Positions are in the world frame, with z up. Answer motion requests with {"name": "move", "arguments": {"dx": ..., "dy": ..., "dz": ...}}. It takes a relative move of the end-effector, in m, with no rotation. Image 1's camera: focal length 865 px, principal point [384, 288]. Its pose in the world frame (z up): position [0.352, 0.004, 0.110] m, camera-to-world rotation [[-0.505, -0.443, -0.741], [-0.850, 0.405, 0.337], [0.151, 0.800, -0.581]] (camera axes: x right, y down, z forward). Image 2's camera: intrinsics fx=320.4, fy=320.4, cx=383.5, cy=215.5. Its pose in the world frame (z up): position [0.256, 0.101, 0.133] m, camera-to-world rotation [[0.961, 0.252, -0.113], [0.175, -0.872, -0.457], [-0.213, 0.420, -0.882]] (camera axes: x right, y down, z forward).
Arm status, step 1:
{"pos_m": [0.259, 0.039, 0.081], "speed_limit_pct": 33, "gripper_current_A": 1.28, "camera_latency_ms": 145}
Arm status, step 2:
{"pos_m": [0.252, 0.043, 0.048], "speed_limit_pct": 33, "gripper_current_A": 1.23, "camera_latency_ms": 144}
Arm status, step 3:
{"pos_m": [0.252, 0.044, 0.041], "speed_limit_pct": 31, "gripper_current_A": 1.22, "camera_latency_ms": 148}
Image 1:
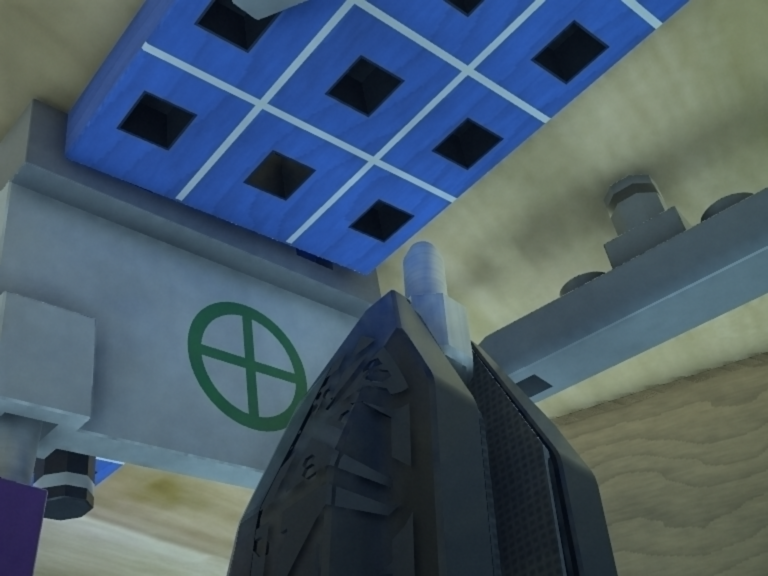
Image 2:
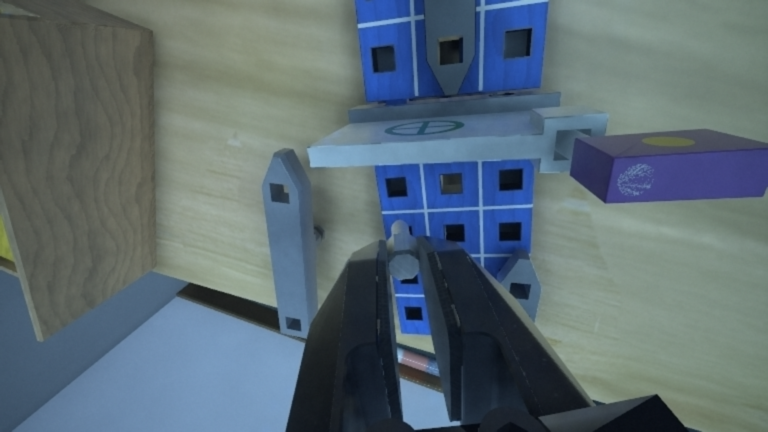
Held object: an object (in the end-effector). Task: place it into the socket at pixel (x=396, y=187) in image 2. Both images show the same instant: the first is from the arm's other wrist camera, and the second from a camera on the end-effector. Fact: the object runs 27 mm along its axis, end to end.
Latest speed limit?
31%

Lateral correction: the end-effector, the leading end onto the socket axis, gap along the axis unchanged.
{"name": "move", "arguments": {"dx": -0.006, "dy": 0.008, "dz": 0.000}}

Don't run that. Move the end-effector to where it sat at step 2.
{"name": "move", "arguments": {"dx": 0.000, "dy": -0.001, "dz": 0.007}}
